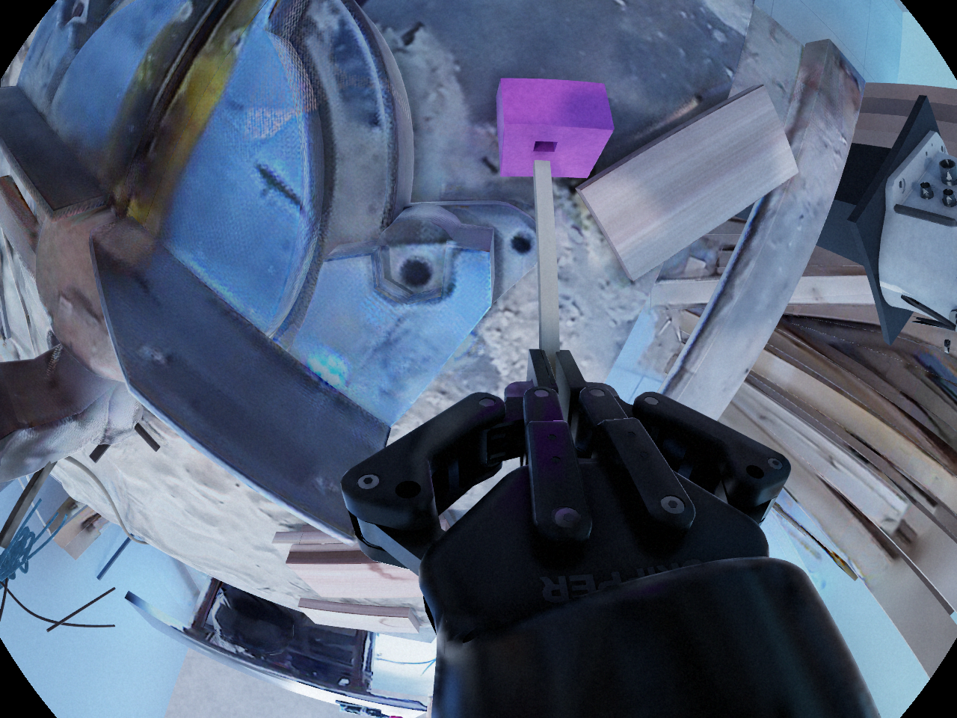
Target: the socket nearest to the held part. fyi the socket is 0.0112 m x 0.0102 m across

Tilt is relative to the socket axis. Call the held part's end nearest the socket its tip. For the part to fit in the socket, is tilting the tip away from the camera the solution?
No

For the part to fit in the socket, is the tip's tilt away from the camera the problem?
Yes

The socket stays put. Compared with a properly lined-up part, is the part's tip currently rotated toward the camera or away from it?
The tip is rotated 7° away from the camera.

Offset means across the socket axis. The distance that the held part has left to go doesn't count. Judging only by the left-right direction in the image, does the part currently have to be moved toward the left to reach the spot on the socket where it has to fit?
No

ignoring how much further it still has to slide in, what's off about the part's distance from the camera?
it's too far

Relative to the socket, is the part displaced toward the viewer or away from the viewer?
Away from the viewer

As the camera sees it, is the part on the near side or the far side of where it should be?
the far side
